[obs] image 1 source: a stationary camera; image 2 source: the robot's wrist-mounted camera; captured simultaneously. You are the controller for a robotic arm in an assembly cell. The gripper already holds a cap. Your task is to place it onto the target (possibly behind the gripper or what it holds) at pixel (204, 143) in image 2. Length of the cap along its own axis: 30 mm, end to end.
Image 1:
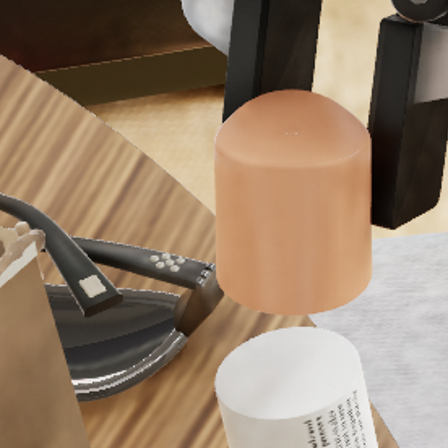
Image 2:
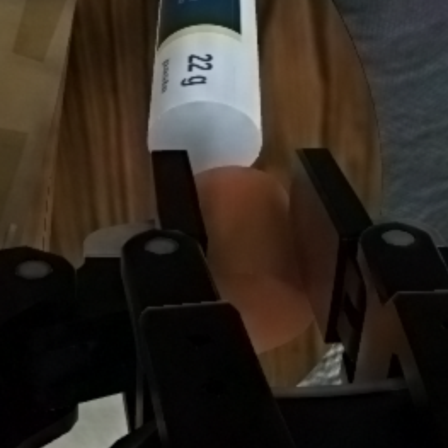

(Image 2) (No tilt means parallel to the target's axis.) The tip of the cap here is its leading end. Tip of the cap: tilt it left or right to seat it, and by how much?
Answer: Right by 7°

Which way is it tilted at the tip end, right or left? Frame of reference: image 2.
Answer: left

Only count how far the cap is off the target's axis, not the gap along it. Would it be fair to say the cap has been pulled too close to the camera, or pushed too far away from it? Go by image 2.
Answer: pulled

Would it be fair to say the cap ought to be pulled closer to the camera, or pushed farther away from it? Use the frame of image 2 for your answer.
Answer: pushed

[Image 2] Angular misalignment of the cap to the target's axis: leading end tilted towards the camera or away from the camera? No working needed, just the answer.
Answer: Away

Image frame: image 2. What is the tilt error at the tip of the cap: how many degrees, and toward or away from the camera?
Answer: 6° away from the camera
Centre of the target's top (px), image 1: (287, 371)
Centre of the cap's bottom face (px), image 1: (294, 273)
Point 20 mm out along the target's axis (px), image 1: (267, 284)
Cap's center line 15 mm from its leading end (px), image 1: (293, 201)
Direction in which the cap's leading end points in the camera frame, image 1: [0.01, 0.83, 0.56]
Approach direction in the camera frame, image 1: [0.17, 0.79, 0.59]
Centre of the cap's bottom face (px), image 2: (226, 214)
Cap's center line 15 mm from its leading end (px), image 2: (234, 264)
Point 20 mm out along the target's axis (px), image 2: (202, 208)
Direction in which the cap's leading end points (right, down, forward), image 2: [0.02, -0.55, 0.83]
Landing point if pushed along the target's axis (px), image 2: (227, 140)
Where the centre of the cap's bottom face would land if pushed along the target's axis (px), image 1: (315, 371)
